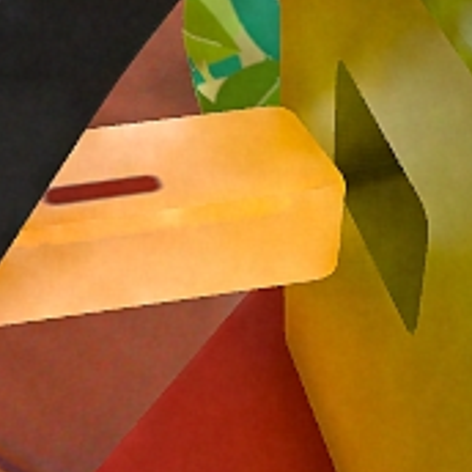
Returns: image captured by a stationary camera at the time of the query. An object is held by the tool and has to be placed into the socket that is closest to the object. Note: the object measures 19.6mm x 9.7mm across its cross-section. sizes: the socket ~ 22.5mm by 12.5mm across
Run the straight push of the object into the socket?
No. Tilt the object's rear end 5 deg toward the bottom of the picture and 5 deg to the far side, pivoting on its leading end. Roll it 11 deg clockwise, as seen from its rear end. Shift the object 1.9 mm toward the bottom of the picture and 14.9 mm to the near side. Then guide it straight in.
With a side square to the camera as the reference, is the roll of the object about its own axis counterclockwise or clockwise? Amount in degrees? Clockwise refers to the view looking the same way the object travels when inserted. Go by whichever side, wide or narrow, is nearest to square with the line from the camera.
26 deg clockwise
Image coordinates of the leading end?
(316, 186)
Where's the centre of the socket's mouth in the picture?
(375, 195)
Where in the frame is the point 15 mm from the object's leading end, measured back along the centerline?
(163, 207)
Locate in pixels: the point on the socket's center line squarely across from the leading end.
(362, 198)
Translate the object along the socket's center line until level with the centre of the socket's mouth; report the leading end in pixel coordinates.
(327, 183)
